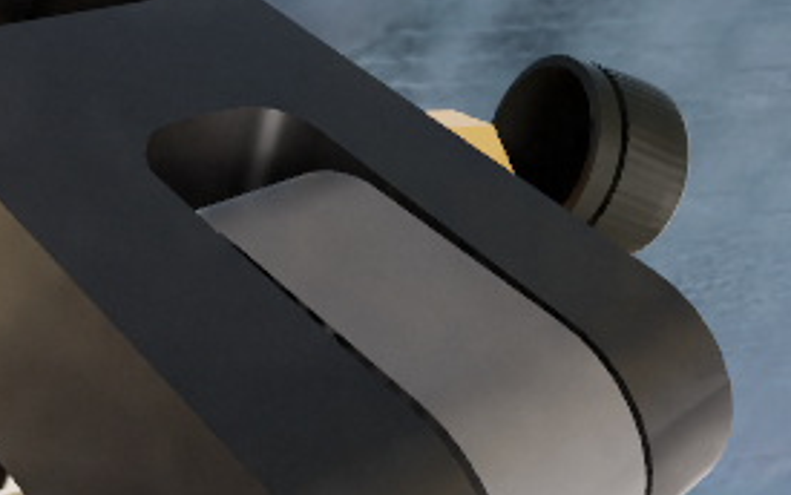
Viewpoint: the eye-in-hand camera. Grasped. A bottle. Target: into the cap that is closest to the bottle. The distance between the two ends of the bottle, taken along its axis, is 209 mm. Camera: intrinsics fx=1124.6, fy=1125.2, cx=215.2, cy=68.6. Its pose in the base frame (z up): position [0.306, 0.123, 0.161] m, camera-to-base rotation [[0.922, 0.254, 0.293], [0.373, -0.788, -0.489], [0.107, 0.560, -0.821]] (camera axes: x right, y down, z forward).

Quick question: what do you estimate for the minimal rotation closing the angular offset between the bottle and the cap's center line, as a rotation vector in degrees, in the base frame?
[0, -17, -7]
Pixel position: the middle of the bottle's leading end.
(463, 188)
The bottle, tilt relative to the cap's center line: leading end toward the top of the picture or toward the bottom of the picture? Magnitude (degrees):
15° up
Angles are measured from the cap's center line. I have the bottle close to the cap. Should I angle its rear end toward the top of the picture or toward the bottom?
Top
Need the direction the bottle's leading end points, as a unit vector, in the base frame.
[0.95, 0.12, -0.29]
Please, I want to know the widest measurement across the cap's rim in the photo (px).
168
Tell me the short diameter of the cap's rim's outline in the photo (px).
97
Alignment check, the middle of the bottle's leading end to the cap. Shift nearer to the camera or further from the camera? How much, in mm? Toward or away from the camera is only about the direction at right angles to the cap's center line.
4 mm nearer
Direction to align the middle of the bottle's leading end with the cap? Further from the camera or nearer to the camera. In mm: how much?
4 mm nearer
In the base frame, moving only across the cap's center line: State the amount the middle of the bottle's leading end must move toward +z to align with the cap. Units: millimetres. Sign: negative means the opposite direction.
-1
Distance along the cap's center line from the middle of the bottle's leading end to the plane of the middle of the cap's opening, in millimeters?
7 mm
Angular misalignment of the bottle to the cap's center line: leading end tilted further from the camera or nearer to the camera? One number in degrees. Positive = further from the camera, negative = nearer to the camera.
11
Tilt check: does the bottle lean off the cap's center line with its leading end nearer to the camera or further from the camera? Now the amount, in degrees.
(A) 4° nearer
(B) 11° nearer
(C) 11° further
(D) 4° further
C
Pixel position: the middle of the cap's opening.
(535, 146)
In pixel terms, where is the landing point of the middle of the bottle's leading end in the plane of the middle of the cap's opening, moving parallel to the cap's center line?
(504, 199)
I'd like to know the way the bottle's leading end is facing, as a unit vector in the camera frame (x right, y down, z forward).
[0.89, -0.02, 0.46]
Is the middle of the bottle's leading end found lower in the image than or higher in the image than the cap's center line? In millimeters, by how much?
9 mm lower
